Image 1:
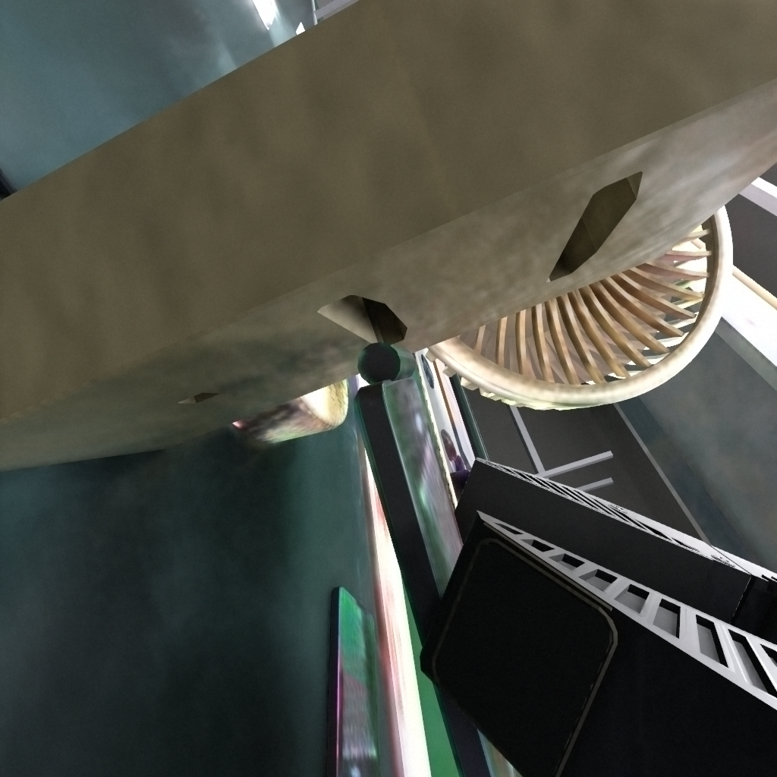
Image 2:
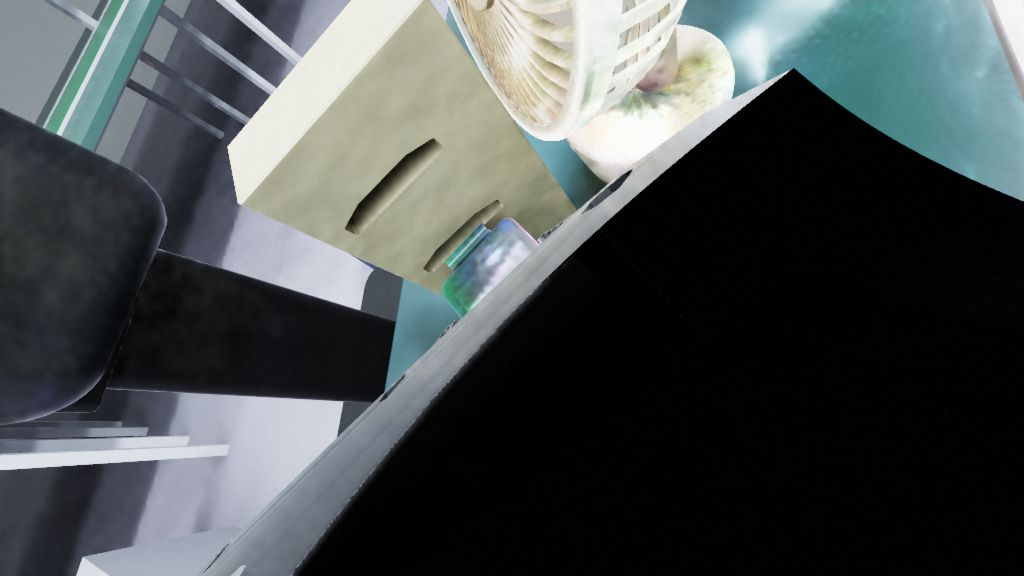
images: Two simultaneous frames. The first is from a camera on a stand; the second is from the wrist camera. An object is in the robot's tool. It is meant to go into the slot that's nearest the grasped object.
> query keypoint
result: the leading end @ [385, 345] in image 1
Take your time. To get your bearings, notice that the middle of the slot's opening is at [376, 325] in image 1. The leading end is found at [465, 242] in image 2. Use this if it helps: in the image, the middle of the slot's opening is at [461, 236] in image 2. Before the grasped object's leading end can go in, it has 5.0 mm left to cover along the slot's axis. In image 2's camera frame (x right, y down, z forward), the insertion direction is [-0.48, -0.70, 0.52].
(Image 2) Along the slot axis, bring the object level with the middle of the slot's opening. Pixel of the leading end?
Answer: [461, 236]

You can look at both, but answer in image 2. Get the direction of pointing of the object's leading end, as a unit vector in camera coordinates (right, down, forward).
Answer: [-0.59, -0.66, 0.47]

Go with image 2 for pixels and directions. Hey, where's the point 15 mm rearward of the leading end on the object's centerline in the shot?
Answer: [481, 261]

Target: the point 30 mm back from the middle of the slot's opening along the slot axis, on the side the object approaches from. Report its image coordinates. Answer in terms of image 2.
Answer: [488, 277]

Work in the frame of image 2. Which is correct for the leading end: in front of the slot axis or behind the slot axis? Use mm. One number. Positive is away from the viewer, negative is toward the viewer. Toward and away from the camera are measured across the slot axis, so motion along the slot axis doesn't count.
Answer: 0

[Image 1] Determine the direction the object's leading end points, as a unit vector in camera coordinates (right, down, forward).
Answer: [-0.28, -0.96, 0.00]

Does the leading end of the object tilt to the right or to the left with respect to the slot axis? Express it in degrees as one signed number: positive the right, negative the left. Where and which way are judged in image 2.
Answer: -6

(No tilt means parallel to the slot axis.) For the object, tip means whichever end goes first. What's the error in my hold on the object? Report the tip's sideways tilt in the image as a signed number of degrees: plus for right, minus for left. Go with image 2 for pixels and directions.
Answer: -6°

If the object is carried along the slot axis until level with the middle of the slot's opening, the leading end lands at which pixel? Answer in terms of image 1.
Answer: [377, 325]

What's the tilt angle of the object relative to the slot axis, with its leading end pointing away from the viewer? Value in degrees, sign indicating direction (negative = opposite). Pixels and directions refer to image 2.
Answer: -3
